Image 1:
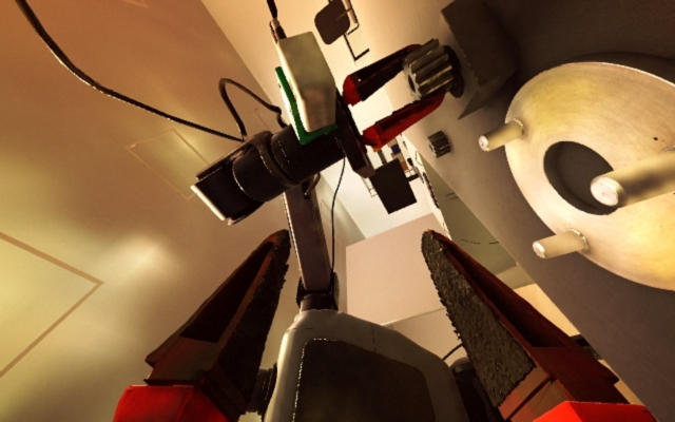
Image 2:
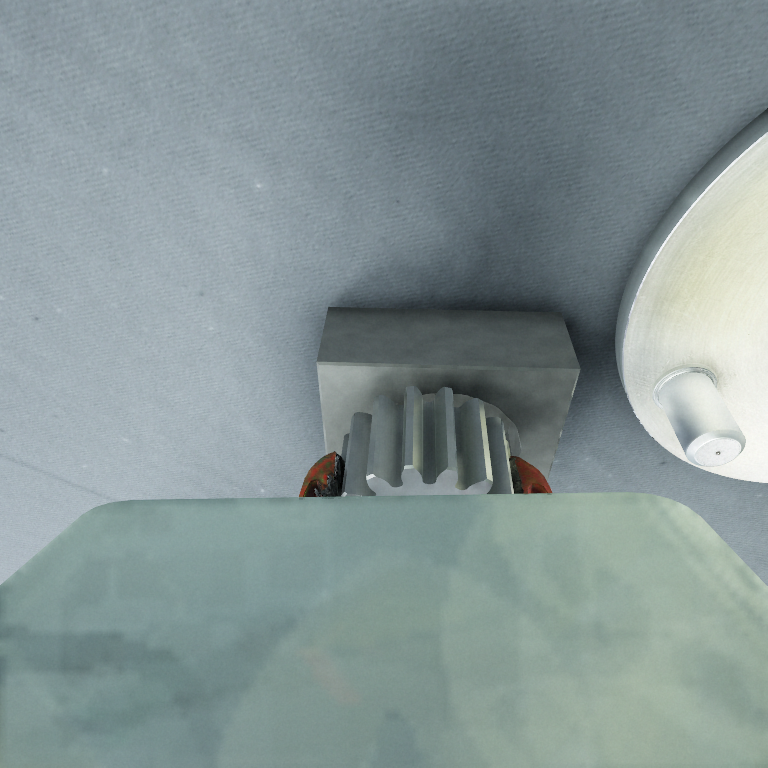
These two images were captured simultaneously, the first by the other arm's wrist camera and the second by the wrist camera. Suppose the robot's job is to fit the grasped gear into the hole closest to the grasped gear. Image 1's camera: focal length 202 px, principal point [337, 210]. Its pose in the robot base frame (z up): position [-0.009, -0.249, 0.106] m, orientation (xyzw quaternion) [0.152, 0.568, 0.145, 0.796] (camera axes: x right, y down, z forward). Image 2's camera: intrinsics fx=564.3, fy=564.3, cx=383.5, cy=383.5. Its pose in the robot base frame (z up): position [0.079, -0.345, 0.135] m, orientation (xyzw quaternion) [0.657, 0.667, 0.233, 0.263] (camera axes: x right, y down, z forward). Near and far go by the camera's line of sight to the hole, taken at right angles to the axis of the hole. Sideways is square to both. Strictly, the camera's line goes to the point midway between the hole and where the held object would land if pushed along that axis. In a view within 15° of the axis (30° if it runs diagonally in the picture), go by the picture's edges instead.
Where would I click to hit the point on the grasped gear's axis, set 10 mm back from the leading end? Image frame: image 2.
[425, 474]

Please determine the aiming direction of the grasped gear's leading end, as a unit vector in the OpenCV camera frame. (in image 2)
[0.05, -0.66, 0.75]

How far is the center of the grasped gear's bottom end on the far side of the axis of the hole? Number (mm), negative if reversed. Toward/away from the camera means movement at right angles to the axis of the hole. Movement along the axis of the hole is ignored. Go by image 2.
-12.1

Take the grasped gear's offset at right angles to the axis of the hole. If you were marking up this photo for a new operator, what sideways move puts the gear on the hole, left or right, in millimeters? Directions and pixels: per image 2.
Right, 4.3 mm

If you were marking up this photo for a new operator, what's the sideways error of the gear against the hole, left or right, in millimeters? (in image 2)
Left, 4.3 mm

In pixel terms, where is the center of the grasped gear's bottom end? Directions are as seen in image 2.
[425, 444]

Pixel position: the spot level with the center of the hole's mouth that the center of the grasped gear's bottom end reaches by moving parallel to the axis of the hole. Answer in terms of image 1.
[451, 59]

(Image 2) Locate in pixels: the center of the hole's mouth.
[441, 451]

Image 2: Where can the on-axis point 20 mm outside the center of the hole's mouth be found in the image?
[443, 509]

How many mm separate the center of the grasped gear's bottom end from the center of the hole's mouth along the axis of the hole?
8.3 mm

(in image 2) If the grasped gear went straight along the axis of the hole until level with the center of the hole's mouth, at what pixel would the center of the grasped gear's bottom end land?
[424, 421]

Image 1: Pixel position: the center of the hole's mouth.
[451, 73]

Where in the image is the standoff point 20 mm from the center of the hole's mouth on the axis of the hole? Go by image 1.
[428, 86]

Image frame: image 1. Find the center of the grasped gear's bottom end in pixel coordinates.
[441, 65]

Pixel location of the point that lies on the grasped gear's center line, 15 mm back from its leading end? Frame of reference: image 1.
[423, 76]
